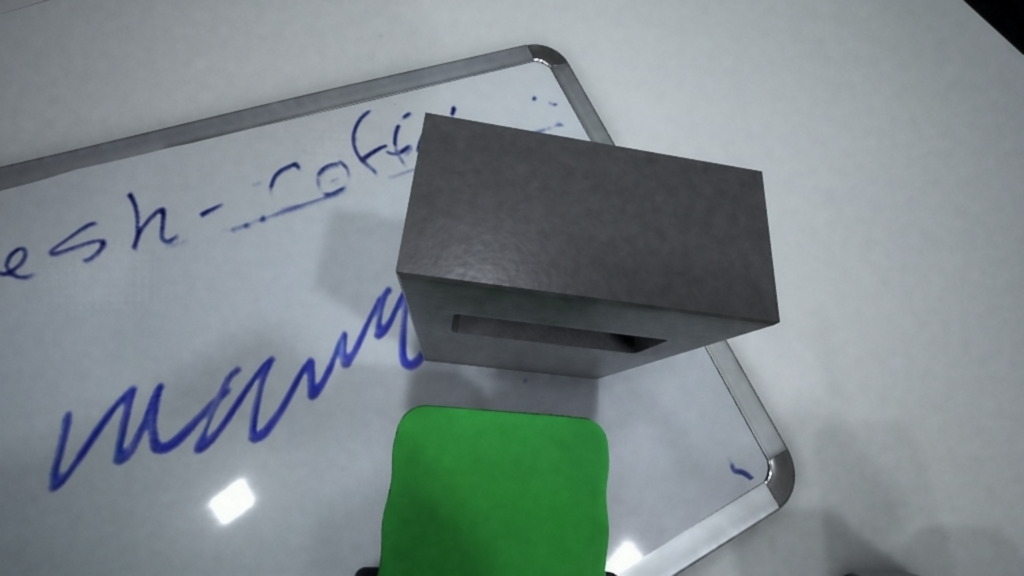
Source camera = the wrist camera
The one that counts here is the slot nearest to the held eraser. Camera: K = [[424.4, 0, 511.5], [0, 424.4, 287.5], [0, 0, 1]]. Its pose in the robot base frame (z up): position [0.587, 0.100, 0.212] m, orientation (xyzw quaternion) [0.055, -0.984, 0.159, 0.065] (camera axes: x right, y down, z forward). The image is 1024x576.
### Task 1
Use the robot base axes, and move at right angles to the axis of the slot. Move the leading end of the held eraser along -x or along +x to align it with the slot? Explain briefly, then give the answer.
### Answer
Move right ≈ 12.9 mm, along [-0.98, 0.00, 0.17]
Move to the far side ≈ -4.1 mm, along [-0.17, 0.00, -0.98]
x: 12.9 × -0.98 + -4.1 × -0.17 = -11.9 mm
So: -x

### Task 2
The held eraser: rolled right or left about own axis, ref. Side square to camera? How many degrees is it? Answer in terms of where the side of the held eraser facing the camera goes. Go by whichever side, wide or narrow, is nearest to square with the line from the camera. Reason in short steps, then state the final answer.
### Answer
Across its leading end, its midline runs from [415, 403] to [587, 416]
Square to the camera, that would run from [416, 404] to [590, 416]
So it's rolled about 7° right
So: right, 7 degrees

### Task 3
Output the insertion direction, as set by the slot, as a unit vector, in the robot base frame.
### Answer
[0.00, -1.00, 0.00]

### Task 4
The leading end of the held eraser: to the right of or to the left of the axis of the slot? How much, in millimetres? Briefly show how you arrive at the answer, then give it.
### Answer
Leading end at [503, 410], slot at [554, 335]
Gap along the axis ≈ 21.6 mm
Pushed straight in, it lands at [510, 335]
Its miss has a component of 44.0 px left
Scale that way ≈ 3.41 px/mm
Offset = 44.0 / 3.41 = 12.9 mm
So: left, 12.9 mm

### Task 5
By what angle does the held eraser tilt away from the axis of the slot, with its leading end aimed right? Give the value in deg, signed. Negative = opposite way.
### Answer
-1

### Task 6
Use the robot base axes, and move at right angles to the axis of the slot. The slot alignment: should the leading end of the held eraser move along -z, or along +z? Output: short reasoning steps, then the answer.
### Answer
Move right ≈ 12.9 mm, along [-0.98, 0.00, 0.17]
Move to the far side ≈ -4.1 mm, along [-0.17, 0.00, -0.98]
z: 12.9 × 0.17 + -4.1 × -0.98 = 6.2 mm
So: +z

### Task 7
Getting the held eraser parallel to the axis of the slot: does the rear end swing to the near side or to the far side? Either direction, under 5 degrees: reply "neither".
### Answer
neither

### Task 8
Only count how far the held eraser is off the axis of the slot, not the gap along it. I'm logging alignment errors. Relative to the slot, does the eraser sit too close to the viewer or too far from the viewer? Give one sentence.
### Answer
It sits too far from the viewer.

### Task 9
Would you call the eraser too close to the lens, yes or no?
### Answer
No

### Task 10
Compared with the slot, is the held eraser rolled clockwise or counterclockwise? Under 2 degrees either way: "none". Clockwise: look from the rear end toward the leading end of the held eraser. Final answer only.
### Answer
none

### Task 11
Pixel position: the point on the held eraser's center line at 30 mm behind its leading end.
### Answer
[495, 529]

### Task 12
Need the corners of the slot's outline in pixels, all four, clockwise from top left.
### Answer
[452, 313], [670, 340], [635, 353], [451, 332]

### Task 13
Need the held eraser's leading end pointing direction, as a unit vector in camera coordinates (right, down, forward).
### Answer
[0.07, -0.95, 0.31]

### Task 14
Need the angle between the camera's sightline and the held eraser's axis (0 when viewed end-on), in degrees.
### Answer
88 degrees

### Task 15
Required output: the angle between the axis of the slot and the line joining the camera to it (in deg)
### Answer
77 degrees
